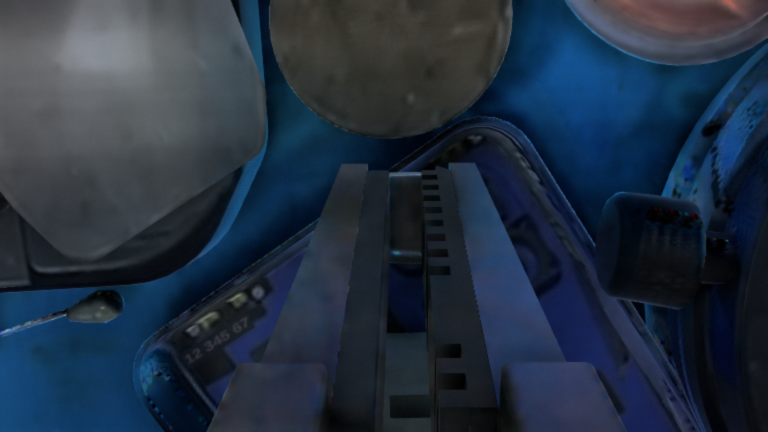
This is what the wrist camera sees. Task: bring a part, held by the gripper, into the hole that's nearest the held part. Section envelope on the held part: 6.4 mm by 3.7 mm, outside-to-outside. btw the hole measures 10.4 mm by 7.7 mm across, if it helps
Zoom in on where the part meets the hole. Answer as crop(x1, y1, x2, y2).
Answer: crop(310, 92, 650, 432)
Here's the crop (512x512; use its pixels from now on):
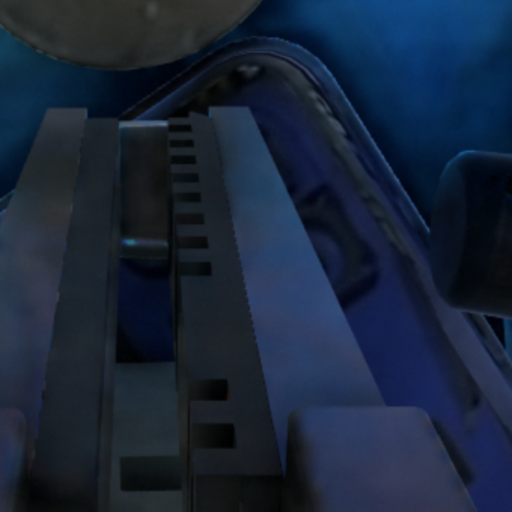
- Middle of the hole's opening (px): (175, 472)
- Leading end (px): (148, 256)
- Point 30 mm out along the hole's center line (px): (168, 153)
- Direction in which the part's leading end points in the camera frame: [0.00, 0.99, 0.17]
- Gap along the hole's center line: 2.0 cm
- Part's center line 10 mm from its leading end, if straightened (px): (146, 150)
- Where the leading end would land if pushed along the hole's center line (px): (153, 456)

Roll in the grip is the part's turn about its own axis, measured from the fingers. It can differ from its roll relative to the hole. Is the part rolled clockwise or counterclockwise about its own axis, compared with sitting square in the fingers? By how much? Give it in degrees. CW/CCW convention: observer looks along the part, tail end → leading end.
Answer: Counterclockwise, 9°

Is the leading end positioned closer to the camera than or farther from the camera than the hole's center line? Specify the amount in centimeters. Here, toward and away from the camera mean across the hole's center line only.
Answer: Farther, 0.4 cm

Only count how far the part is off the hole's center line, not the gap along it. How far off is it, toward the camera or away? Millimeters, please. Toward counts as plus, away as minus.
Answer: -4 mm

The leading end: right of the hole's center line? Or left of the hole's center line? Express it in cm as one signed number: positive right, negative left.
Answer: -0.2

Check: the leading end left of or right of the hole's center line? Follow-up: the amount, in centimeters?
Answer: Left, 0.2 cm

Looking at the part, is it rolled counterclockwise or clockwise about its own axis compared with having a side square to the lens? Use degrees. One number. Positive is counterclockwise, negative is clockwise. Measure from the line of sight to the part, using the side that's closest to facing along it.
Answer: 9
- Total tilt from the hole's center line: 2°
